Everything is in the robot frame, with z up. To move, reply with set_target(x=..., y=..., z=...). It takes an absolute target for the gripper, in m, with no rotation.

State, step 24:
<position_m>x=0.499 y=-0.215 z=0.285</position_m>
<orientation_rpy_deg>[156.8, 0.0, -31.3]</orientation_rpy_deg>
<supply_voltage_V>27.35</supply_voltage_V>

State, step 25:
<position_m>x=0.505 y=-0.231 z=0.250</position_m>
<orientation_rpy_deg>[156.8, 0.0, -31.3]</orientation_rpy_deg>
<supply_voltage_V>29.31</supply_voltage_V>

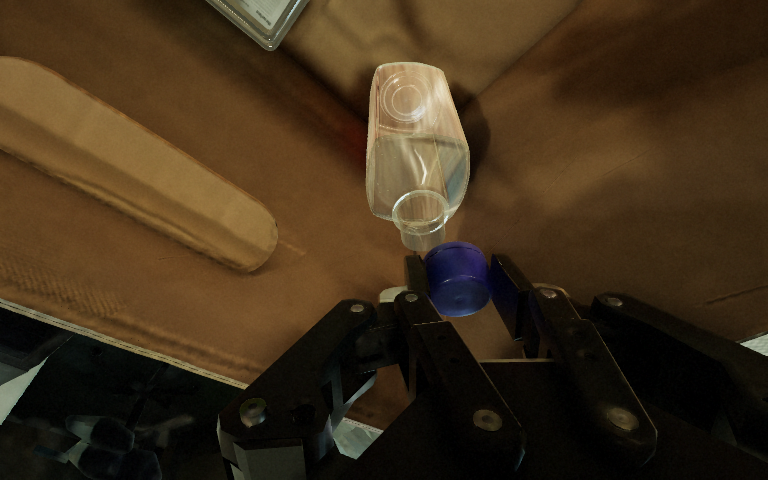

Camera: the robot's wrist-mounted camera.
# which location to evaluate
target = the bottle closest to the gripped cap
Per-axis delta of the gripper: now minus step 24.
x=0.006 y=-0.016 z=-0.035

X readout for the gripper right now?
0.505

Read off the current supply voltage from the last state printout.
29.31 V

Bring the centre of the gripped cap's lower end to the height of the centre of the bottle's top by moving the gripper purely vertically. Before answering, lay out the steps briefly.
Now at x=0.505 y=-0.231 z=0.250
Move by x=0.000 y=0.000 z=-0.021
x: 0.505 + 0.000 = 0.505
y: -0.231 + 0.000 = -0.231
z: 0.250 - 0.021 = 0.229
Answer: set_target(x=0.505, y=-0.231, z=0.229)
